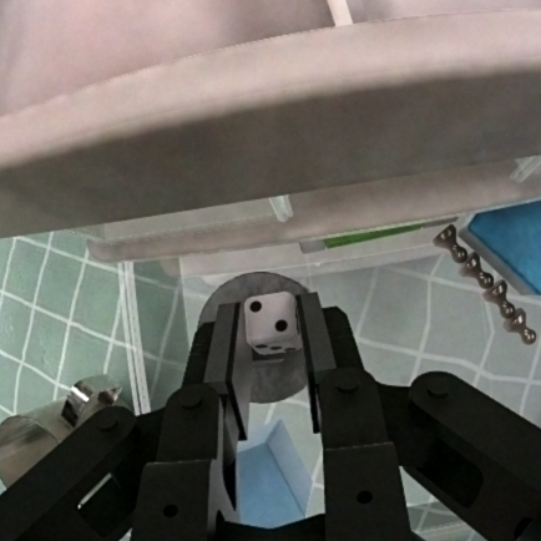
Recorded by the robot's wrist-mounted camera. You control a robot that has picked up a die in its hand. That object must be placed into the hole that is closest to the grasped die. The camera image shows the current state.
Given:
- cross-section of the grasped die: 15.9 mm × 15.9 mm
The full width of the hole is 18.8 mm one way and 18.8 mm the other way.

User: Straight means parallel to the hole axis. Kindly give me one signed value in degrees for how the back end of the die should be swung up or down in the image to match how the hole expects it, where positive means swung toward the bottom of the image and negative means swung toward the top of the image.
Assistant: +21°
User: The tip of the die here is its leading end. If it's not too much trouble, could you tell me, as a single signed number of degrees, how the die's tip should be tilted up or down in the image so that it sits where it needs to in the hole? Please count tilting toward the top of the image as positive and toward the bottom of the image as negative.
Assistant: +21°
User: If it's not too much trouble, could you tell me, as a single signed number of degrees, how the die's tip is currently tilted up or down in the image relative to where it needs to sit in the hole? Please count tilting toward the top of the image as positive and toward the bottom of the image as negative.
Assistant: -21°
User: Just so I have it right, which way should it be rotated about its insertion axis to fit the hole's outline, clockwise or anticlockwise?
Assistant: Clockwise
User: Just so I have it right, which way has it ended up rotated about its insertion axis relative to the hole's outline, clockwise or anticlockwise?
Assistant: Anticlockwise
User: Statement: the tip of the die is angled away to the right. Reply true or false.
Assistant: true
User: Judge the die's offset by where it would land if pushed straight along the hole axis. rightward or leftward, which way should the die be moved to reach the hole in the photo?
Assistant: leftward
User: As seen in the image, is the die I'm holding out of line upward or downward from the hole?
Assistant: upward
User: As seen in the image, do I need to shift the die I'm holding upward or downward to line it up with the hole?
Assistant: downward
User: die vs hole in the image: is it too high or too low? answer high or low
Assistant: high
